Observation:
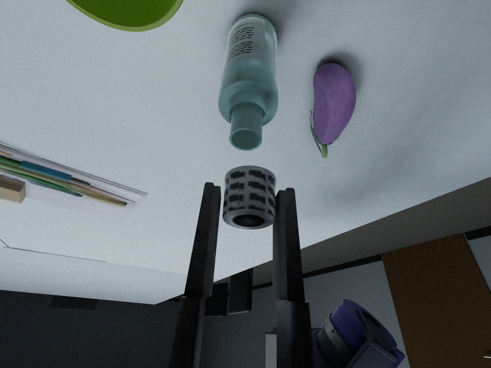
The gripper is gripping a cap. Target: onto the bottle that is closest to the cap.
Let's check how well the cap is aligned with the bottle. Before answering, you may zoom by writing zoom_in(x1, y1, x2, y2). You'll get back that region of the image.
zoom_in(210, 110, 360, 260)
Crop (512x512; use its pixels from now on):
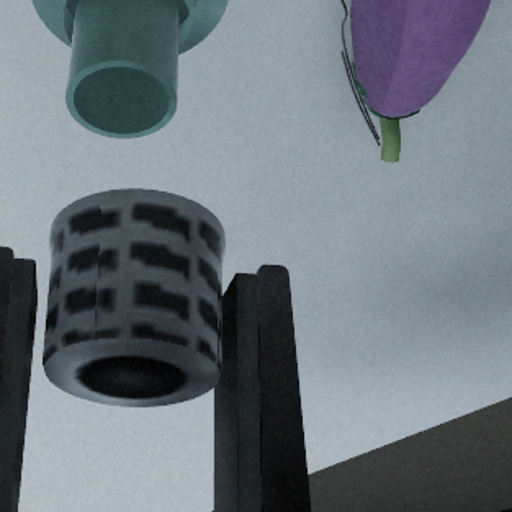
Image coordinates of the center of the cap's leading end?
(137, 239)
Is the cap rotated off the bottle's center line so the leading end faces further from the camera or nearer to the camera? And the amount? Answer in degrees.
1° nearer
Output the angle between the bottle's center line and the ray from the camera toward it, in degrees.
47
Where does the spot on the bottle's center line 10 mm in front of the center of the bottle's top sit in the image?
(118, 145)
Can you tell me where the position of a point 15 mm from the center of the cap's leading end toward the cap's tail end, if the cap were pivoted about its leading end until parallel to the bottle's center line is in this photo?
(133, 325)
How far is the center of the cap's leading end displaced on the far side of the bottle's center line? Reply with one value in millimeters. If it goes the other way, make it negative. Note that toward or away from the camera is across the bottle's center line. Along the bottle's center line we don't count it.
-1.8
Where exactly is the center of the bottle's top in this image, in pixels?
(121, 102)
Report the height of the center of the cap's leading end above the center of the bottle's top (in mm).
30.4
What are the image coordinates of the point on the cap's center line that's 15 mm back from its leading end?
(133, 326)
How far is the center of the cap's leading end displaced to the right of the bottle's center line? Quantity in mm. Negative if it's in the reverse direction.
+4.0
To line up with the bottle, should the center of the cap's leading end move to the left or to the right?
left
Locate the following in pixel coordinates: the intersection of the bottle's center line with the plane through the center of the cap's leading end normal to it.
(111, 244)
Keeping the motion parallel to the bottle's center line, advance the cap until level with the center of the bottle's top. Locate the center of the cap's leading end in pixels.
(144, 96)
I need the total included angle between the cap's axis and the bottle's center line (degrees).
1
